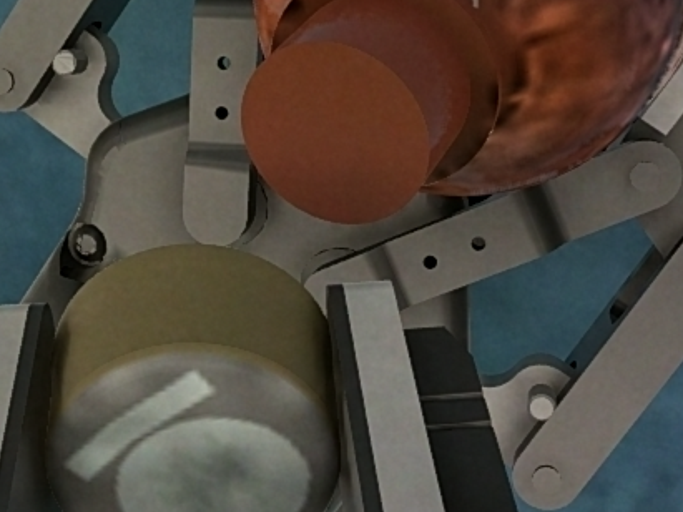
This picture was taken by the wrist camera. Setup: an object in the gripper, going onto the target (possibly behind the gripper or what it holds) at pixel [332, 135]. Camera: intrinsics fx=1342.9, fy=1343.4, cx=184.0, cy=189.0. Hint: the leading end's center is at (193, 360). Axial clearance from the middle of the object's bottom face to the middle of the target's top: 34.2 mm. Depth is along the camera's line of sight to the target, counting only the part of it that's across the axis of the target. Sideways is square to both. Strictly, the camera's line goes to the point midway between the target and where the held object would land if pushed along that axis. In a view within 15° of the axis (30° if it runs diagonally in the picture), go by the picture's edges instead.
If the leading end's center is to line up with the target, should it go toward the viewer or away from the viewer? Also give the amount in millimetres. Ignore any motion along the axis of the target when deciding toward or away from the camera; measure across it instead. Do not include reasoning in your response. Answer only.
11 mm toward
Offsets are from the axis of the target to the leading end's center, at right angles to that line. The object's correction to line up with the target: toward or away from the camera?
Toward
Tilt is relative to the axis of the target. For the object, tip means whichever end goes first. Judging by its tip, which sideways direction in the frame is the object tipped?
Left
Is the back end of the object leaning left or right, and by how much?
Right, 22°
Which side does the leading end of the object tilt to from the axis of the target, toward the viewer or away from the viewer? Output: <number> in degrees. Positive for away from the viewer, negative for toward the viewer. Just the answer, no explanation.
15
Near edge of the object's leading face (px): (264, 257)
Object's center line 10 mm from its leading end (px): (192, 420)
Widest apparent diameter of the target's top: 202 px
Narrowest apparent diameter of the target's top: 167 px
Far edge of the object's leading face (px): (129, 454)
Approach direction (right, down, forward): [0.46, -0.46, 0.76]
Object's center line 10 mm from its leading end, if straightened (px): (149, 414)
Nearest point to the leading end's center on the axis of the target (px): (208, 276)
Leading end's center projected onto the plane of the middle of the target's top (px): (315, 213)
